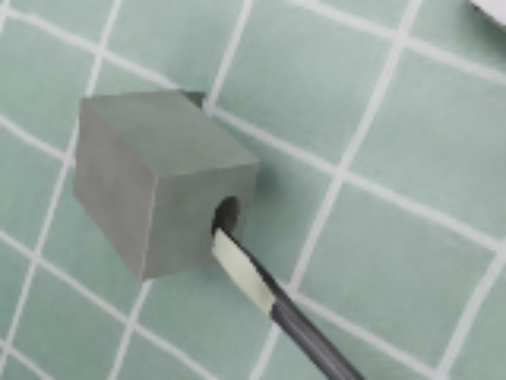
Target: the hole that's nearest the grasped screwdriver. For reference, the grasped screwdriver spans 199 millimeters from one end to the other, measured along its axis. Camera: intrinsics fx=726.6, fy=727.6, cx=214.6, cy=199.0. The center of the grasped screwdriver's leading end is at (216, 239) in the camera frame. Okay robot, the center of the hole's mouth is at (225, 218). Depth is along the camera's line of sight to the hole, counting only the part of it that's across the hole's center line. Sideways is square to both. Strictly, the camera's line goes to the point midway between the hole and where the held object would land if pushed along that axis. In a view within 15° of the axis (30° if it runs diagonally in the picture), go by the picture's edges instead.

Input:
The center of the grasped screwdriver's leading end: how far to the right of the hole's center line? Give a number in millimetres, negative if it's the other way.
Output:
-5.5

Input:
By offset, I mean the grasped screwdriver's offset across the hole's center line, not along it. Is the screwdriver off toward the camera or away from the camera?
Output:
toward the camera

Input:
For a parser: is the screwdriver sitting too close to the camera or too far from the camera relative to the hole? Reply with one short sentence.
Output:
It is too close to the camera.

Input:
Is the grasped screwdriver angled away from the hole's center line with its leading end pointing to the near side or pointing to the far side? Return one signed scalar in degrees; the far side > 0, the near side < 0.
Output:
-1

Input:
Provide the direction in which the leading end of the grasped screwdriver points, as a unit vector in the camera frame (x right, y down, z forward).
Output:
[-0.53, -0.53, 0.66]

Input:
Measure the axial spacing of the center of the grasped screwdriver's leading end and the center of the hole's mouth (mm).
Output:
10.3

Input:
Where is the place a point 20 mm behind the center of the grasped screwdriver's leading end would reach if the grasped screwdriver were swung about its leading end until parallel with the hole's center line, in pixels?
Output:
(262, 289)

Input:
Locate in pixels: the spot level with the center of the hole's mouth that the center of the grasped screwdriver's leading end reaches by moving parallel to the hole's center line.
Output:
(195, 217)

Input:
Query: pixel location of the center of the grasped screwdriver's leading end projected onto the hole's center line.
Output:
(247, 240)
